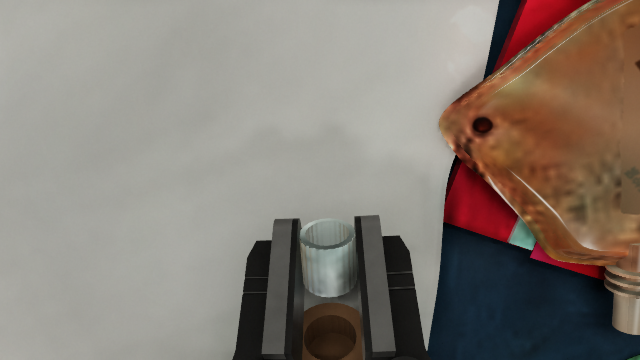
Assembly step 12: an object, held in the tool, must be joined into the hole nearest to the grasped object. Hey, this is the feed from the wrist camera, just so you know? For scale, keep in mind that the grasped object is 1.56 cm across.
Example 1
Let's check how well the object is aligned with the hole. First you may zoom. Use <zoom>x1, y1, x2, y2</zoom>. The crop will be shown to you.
<zoom>240, 180, 420, 360</zoom>
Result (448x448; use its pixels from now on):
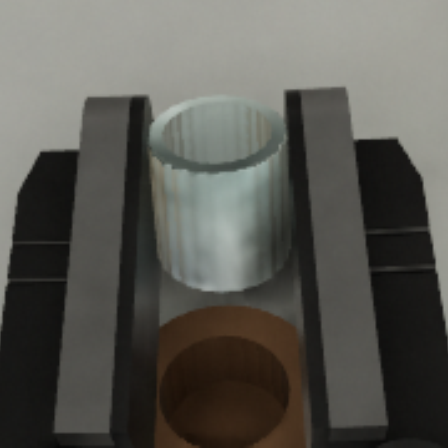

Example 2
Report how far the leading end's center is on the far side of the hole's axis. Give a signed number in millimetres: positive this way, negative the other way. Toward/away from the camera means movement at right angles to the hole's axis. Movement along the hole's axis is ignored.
4.3

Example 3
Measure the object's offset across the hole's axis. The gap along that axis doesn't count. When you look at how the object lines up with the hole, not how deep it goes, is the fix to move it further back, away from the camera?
No

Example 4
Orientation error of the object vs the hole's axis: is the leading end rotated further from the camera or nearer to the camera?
Nearer

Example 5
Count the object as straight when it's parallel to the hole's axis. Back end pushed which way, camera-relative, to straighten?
Toward the camera.

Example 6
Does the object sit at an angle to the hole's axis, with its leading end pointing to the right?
No

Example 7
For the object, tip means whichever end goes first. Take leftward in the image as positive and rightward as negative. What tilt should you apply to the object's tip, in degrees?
-1.7°

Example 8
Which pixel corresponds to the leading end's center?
(224,250)

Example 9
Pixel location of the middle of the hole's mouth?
(224,390)

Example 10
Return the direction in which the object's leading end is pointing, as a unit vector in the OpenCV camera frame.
[0.06, 0.89, 0.45]

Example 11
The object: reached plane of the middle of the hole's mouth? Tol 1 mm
No

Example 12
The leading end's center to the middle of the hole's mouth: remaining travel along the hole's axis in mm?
21.0 mm

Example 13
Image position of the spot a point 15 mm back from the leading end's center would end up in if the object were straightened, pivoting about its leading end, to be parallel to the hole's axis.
(215,157)

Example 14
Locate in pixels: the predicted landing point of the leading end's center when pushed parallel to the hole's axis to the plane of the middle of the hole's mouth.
(235,359)

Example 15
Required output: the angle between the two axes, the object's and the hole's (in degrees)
9.6 degrees
